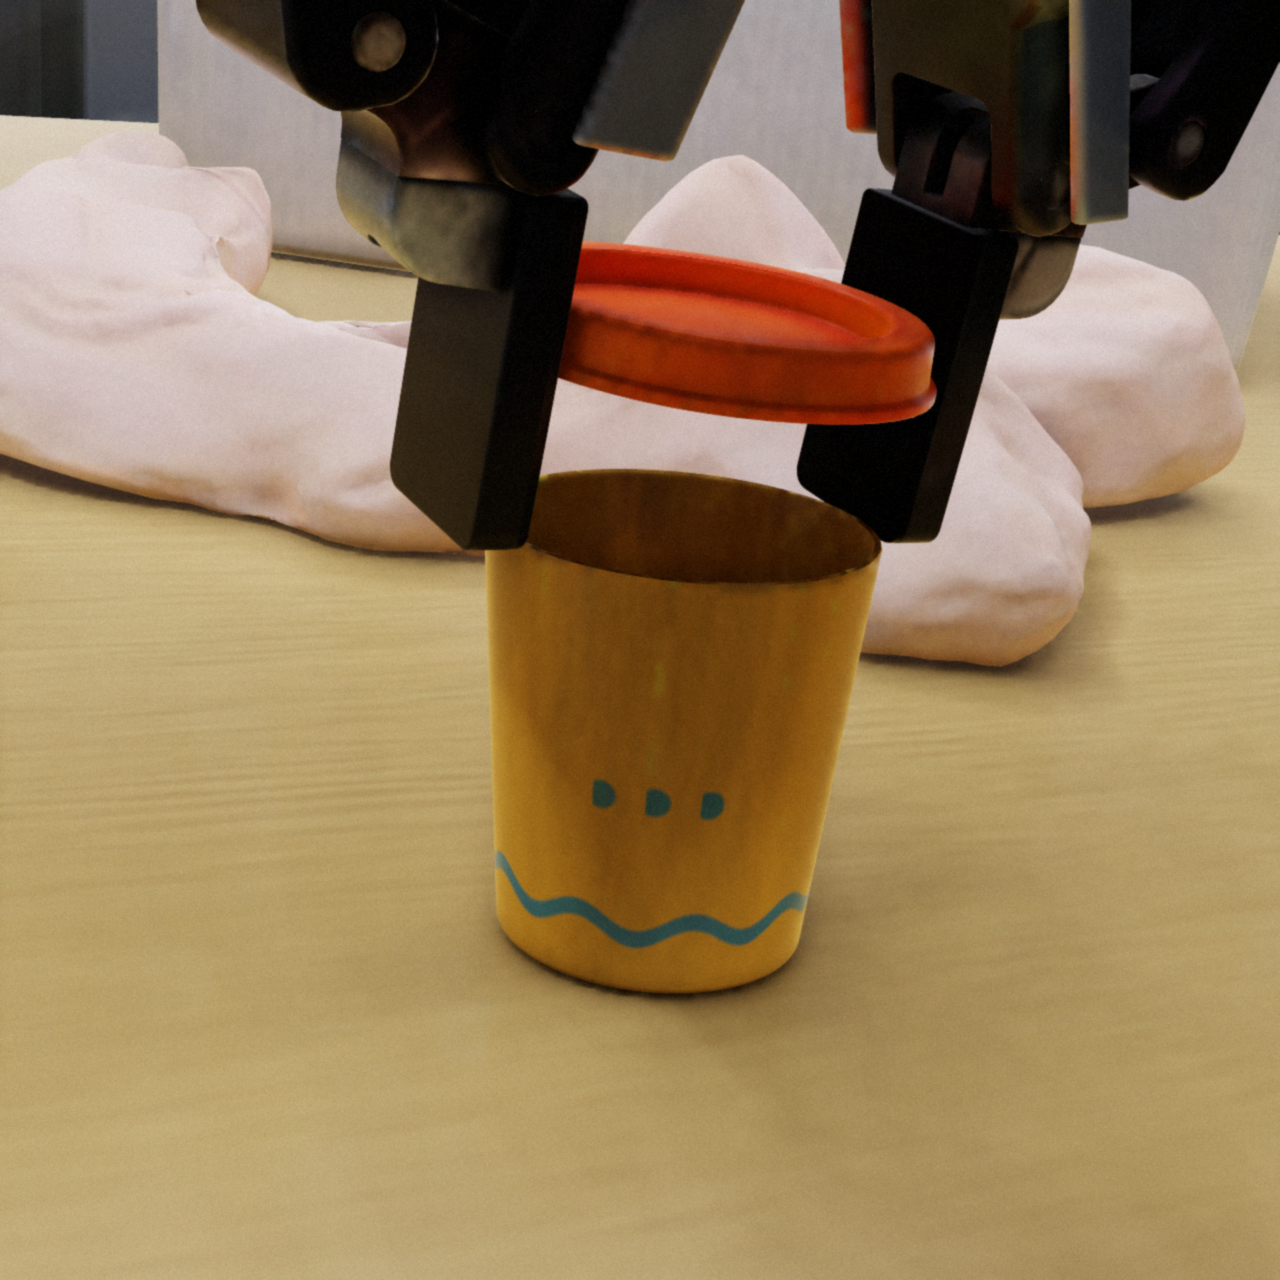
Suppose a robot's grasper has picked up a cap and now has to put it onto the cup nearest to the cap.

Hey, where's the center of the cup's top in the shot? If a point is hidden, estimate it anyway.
[684, 522]
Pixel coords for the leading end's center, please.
[700, 359]
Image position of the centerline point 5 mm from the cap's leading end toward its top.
[707, 315]
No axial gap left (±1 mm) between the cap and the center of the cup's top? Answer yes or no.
no
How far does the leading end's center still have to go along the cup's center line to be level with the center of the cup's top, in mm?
19.1 mm
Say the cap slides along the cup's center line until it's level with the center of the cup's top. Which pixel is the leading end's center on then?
[683, 521]
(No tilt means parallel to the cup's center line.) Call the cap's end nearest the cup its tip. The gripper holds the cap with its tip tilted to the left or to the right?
The tip is tilted to the left.
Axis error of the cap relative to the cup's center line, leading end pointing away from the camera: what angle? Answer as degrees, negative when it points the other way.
+1.4
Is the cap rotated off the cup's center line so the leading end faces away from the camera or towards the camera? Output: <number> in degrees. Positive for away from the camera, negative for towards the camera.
+1.4
